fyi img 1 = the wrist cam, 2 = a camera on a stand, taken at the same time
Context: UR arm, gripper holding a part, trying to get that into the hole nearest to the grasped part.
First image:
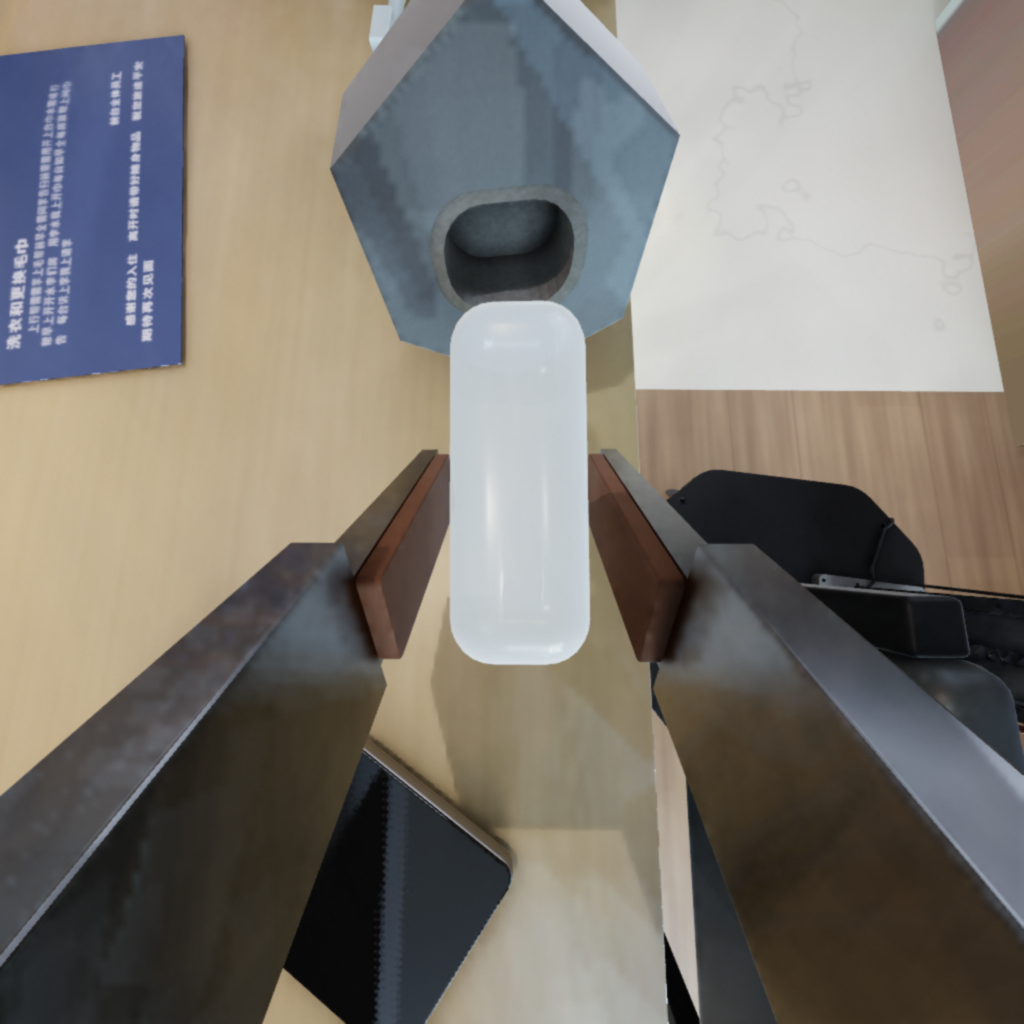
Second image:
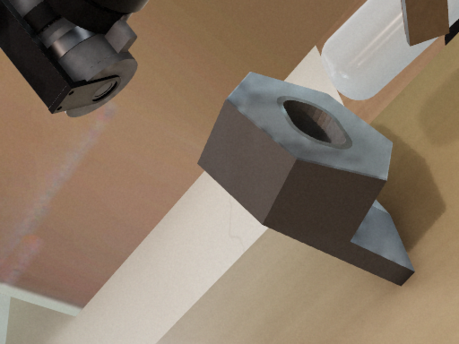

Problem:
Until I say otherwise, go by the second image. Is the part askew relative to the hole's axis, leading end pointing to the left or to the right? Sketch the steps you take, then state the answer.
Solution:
Leading end at (334, 82)
30 mm back along its center line: (385, 34)
If it were straight, that would be at (366, 21)
The difference has a component of 23.1 px to the right
At about 2.36 px/mm, that's 23.1 / 2.36 = 9.8 mm
Its rear end leans asin(9.8 / 30) = 19° that way, so its leading end points to the left
Final answer: Left
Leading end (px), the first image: (517, 314)
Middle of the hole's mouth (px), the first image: (509, 261)
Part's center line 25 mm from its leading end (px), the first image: (518, 409)
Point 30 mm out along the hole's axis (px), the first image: (521, 340)
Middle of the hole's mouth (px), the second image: (314, 121)
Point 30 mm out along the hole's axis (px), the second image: (343, 64)
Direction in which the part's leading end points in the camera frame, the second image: [-0.66, 0.64, 0.39]
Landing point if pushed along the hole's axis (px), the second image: (314, 121)
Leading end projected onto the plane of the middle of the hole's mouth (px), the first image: (509, 261)
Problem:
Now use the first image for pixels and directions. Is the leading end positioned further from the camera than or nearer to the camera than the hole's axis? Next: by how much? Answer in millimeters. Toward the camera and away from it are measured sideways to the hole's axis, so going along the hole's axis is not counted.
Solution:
0.1 mm further
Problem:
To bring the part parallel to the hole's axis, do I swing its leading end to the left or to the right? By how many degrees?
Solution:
8° left
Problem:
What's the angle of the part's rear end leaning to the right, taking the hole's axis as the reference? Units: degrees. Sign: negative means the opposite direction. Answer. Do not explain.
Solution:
-8
